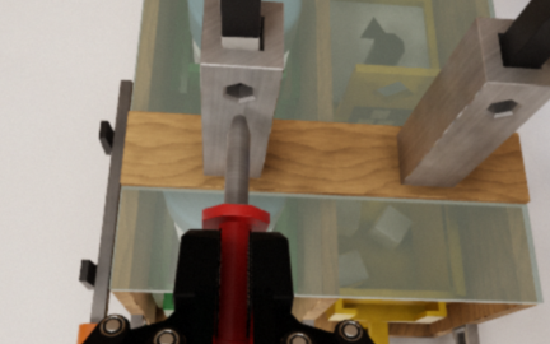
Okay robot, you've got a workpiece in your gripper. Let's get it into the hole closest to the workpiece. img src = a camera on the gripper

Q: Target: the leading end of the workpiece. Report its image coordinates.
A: (239, 117)
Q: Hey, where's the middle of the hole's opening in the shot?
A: (239, 93)
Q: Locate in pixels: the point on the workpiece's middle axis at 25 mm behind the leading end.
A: (235, 207)
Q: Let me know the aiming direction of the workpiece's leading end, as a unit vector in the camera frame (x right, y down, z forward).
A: [0.02, -0.92, 0.38]
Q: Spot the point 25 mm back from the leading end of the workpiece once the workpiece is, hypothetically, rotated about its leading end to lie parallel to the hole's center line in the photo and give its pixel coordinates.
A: (236, 207)
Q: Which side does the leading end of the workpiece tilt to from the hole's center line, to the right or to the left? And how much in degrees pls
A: 0.2 degrees right
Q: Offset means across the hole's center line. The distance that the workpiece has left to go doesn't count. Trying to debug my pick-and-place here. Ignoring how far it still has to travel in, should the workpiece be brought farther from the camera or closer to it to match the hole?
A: Closer
